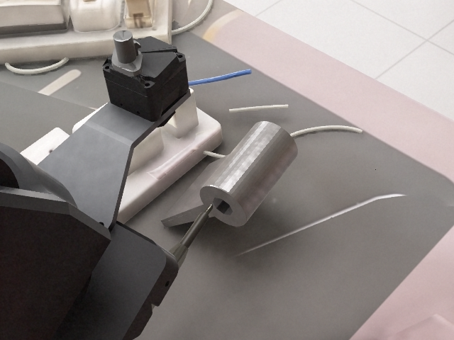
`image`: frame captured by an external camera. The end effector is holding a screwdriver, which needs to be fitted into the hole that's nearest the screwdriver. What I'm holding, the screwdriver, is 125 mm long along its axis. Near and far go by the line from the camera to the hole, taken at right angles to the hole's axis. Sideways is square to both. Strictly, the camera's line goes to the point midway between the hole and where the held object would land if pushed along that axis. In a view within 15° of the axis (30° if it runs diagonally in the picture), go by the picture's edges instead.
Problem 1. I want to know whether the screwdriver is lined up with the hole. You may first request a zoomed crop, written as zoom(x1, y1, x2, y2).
zoom(160, 150, 270, 260)
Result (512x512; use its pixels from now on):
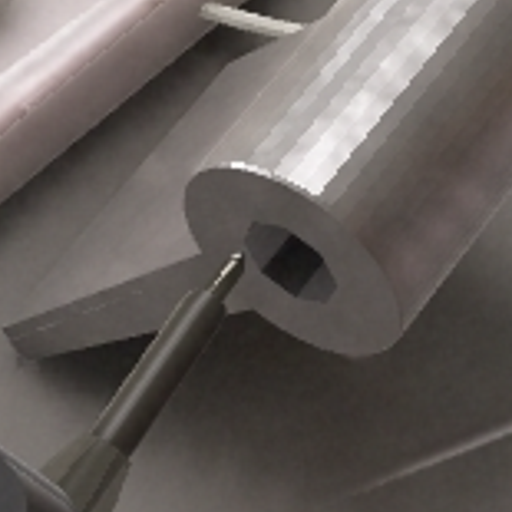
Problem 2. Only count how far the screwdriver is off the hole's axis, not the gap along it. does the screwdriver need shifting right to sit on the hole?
yes
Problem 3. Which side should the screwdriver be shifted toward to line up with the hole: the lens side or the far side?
the far side
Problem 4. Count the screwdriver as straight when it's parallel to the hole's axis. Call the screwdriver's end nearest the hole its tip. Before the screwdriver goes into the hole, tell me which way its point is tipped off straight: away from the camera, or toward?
Toward
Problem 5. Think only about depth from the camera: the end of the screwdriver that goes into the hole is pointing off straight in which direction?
Toward the camera
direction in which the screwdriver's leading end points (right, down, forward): [0.54, -0.77, 0.35]
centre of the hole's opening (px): [289, 262]
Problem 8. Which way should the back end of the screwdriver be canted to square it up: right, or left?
It should be canted left.
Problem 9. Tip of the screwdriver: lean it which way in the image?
Right
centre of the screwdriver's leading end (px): [247, 246]
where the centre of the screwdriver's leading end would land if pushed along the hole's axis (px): [264, 225]
